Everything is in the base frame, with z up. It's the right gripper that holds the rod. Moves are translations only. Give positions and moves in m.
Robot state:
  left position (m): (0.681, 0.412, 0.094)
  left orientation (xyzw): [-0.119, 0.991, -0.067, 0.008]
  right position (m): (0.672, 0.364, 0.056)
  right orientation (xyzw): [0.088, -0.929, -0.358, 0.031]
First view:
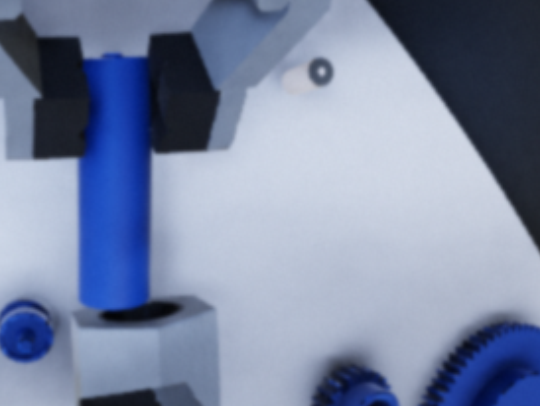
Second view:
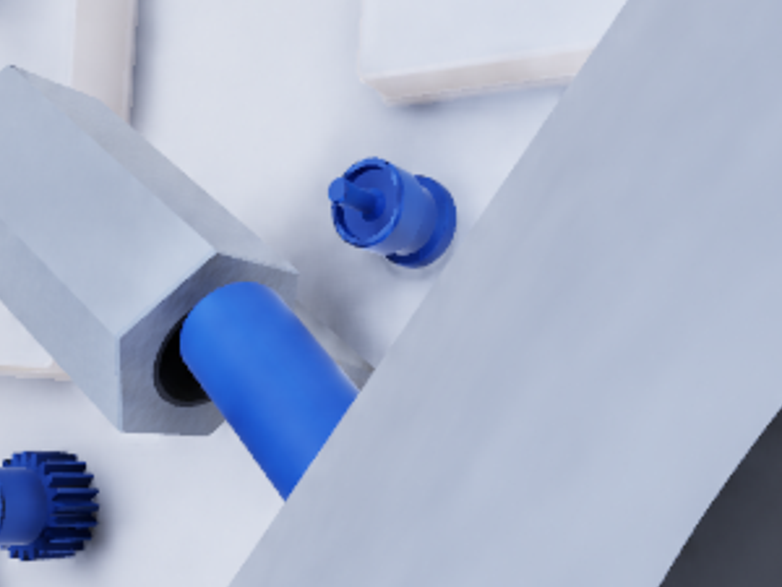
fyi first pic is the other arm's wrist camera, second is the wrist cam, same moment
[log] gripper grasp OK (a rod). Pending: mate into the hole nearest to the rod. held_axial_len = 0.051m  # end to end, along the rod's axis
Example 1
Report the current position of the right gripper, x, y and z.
(0.672, 0.364, 0.056)
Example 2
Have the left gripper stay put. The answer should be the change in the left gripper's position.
(0.000, 0.000, 0.000)
